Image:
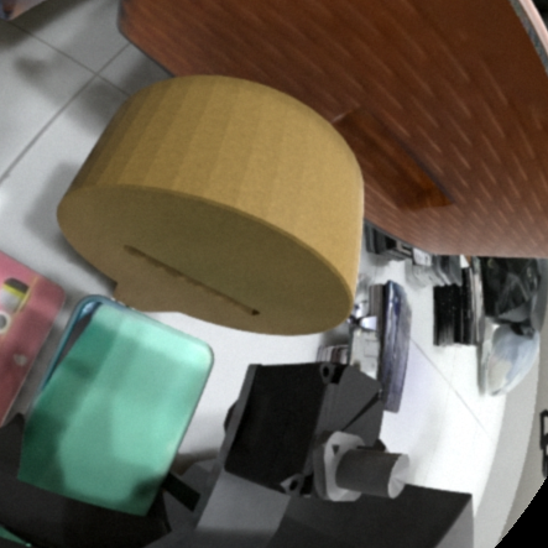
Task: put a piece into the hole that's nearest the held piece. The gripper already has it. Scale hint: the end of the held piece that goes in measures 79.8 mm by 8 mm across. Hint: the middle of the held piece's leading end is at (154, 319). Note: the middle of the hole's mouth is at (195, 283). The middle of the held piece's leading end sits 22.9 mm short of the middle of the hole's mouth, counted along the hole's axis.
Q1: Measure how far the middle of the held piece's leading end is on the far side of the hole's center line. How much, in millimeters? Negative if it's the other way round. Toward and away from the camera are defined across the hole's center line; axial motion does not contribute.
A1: 10
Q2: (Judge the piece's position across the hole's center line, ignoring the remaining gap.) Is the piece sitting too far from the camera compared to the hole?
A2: Yes
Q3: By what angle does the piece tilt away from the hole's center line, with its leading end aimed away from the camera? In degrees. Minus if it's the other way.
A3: -1
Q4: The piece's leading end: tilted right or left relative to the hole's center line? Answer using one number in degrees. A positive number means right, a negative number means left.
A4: 0
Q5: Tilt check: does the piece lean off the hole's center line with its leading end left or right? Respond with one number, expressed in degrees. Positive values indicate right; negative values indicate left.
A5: 0
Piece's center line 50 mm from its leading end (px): (116, 409)
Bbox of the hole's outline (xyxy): [121, 245, 260, 315]
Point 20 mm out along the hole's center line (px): (181, 320)
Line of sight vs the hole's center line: 72°
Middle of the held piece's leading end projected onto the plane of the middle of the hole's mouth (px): (171, 280)
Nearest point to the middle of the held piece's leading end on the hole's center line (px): (179, 325)
